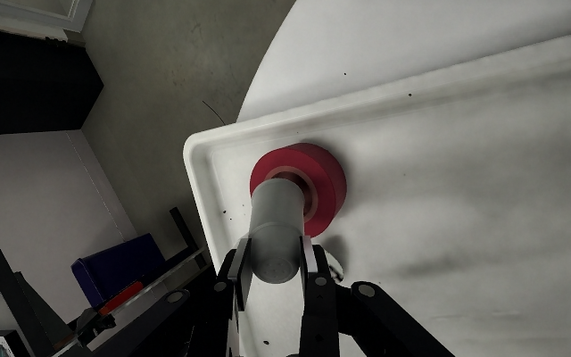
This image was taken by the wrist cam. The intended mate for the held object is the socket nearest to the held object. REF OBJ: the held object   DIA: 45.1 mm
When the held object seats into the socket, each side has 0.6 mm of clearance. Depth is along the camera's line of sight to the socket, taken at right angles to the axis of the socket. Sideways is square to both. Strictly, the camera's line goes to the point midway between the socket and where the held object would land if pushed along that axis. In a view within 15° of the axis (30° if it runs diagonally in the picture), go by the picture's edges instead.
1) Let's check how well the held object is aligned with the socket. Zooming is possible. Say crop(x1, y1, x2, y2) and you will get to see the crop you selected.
crop(200, 150, 380, 330)
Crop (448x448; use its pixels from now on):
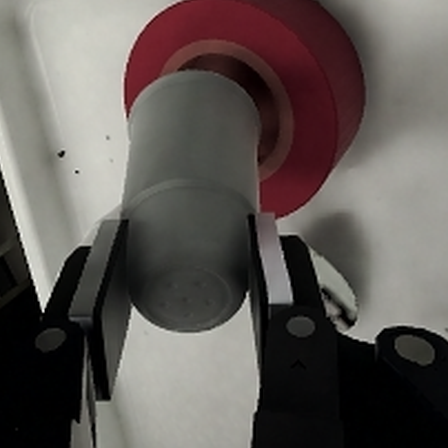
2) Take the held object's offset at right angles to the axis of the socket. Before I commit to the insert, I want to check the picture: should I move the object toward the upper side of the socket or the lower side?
Move it toward the lower side in the picture.
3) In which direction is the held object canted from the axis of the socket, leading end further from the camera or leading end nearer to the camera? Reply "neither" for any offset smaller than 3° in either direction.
further
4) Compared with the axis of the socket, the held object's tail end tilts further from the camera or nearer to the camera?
nearer
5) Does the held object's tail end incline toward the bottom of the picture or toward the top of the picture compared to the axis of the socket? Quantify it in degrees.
25° down
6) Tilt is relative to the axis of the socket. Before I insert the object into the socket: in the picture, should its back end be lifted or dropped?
Lifted
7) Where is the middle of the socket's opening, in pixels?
(220, 115)
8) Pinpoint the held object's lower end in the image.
(194, 127)
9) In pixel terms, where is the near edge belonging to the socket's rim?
(266, 82)
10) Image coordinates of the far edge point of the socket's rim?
(179, 143)
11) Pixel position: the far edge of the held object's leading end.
(151, 166)
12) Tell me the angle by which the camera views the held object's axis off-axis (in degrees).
32
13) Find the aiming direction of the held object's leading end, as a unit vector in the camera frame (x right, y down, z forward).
[-0.01, -0.45, 0.89]
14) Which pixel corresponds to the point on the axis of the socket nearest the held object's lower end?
(199, 130)
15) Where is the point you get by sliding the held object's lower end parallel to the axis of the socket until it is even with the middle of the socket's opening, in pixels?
(215, 112)
